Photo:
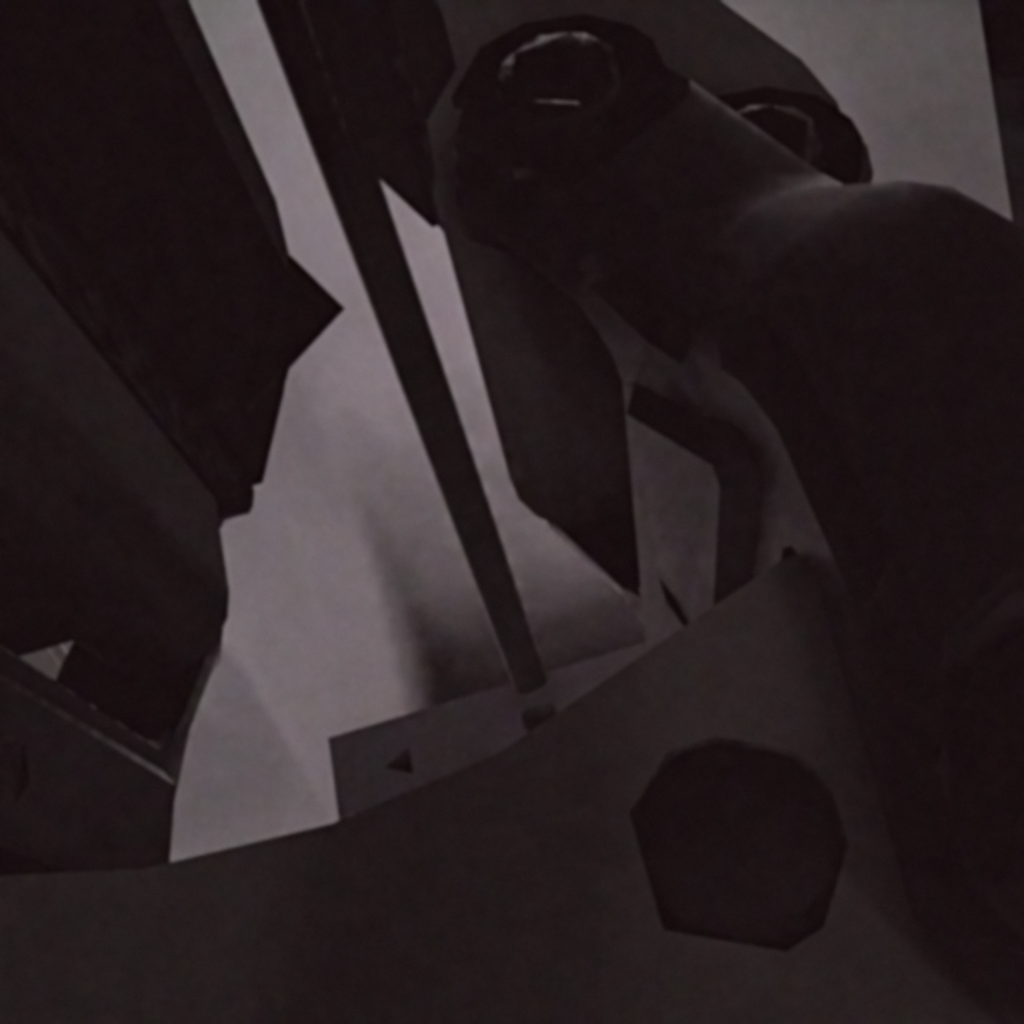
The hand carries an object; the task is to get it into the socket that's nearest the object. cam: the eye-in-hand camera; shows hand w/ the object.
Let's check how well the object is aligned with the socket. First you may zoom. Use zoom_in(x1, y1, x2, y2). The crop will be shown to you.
zoom_in(410, 560, 640, 790)
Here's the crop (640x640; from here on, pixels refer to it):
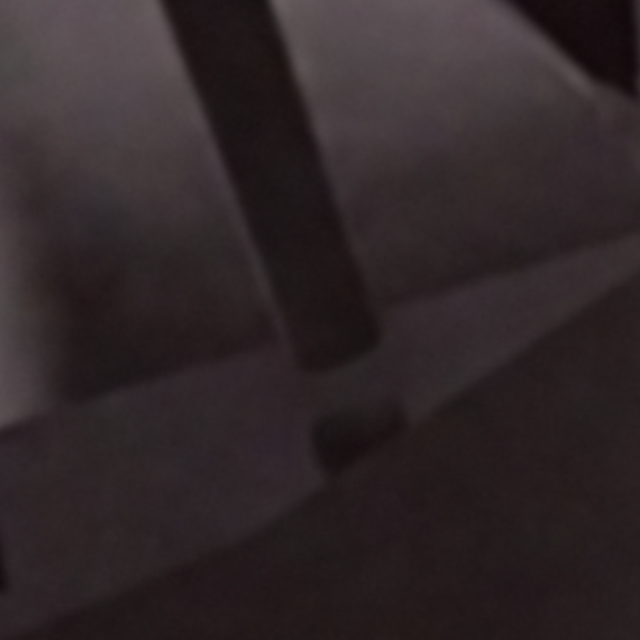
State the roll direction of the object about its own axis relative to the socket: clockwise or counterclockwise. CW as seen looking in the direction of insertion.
counterclockwise
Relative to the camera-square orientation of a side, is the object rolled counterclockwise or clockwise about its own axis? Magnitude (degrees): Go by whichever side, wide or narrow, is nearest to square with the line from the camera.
counterclockwise, 3 degrees
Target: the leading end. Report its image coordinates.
(333,337)
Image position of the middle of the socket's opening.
(363,447)
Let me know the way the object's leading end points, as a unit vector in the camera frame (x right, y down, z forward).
[0.19, 0.61, 0.77]
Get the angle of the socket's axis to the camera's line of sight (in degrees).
29 degrees
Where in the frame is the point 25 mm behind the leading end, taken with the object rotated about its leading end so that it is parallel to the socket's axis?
(250,96)
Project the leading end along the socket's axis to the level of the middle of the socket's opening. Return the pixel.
(371,445)
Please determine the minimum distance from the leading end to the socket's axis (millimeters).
0.5 mm
